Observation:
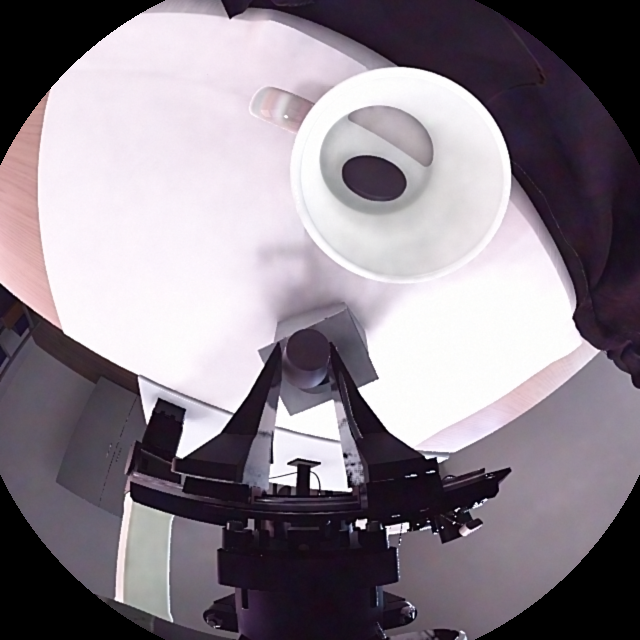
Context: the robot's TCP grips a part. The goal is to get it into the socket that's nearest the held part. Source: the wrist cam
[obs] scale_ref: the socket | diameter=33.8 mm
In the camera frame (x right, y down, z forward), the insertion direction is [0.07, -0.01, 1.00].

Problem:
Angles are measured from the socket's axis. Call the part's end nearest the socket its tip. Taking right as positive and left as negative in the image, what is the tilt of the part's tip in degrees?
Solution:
-10°
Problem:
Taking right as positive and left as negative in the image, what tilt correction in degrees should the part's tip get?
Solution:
10°
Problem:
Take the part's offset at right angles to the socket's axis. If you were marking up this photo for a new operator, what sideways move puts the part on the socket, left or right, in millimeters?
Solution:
Right, 5.2 mm
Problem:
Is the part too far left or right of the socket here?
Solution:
left
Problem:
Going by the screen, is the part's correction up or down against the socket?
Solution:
The correction is down on the screen.
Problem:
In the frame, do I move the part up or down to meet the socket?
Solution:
down
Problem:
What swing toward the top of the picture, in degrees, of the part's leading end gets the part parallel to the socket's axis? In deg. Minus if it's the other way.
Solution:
24
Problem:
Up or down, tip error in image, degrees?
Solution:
Down 24°
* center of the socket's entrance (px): (313, 369)
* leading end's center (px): (304, 365)
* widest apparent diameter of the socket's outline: 52 px
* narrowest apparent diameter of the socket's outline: 50 px
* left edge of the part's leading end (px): (280, 363)
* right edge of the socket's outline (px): (340, 369)
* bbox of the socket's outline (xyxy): [288, 343, 340, 393]
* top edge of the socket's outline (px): (313, 343)
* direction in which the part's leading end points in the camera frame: [-0.12, 0.40, 0.91]
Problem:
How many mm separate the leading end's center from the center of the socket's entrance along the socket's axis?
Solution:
Hard to tell when looking along the axis: about 0 to 12 mm. A side view would settle it.
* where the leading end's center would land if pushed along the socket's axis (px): (305, 362)
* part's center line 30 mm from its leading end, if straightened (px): (296, 376)
